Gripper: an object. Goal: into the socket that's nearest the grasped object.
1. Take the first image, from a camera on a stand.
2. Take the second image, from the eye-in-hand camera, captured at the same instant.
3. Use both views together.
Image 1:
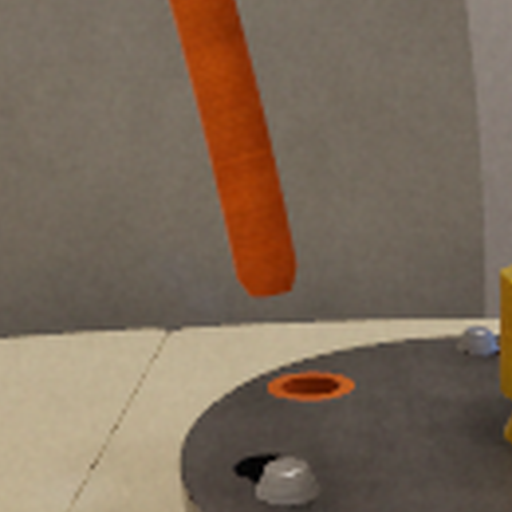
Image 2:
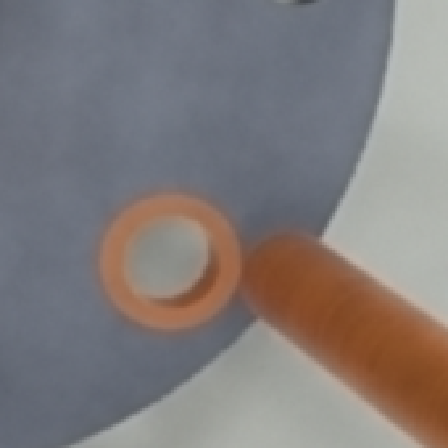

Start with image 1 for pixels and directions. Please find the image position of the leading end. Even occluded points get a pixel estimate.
(270, 292)
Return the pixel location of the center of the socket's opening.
(310, 385)
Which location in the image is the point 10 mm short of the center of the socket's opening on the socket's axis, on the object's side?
(308, 338)
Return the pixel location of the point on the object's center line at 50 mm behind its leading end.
(211, 34)
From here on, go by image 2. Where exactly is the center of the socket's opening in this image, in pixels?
(172, 262)
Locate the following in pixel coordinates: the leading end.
(276, 269)
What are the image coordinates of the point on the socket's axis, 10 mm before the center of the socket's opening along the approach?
(191, 281)
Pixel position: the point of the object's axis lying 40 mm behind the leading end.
(424, 377)
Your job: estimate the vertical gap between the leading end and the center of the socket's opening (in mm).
20.9 mm
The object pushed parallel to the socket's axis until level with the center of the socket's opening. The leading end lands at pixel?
(229, 232)
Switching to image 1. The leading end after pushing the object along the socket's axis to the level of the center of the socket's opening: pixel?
(278, 395)
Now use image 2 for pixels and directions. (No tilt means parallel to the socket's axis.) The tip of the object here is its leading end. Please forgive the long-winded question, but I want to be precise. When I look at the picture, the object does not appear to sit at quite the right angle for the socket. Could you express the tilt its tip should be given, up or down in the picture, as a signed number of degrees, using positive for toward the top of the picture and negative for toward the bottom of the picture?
-4°
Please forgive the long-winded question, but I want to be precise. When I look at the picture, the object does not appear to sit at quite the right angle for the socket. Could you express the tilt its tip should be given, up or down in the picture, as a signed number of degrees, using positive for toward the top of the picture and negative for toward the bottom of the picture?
-4°
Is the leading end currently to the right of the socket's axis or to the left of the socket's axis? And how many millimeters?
Right, 8.0 mm
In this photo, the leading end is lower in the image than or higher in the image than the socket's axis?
Higher
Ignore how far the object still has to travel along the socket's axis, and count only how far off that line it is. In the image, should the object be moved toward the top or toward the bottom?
Bottom
